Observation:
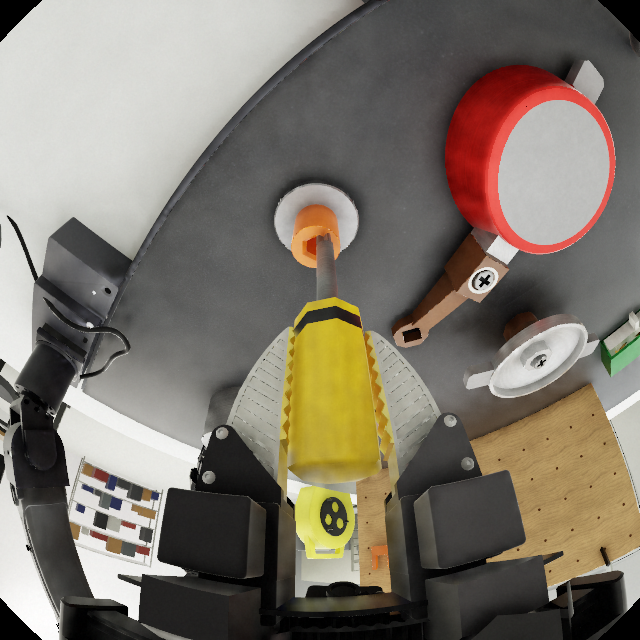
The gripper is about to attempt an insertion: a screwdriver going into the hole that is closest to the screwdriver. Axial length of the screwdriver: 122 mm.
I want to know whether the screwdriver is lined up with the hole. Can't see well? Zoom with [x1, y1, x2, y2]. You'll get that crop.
[270, 190, 370, 290]
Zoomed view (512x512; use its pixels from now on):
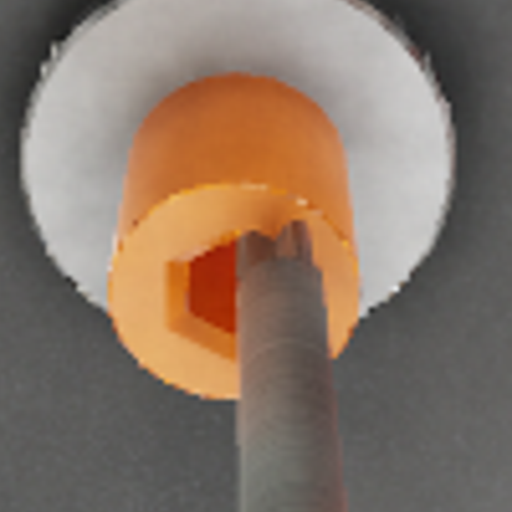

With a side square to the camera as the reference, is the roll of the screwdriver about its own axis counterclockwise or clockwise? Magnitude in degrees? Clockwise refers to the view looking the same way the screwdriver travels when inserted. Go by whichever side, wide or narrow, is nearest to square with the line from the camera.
counterclockwise, 11°

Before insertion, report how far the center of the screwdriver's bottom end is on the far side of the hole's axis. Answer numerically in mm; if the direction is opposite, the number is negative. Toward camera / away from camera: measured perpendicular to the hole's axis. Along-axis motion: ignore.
-6
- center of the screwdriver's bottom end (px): (278, 249)
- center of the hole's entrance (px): (234, 296)
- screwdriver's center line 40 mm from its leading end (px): (291, 471)
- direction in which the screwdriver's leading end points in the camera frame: [-0.01, -0.70, 0.71]
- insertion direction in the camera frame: [0.00, -0.70, 0.71]
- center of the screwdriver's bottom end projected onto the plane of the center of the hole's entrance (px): (278, 248)
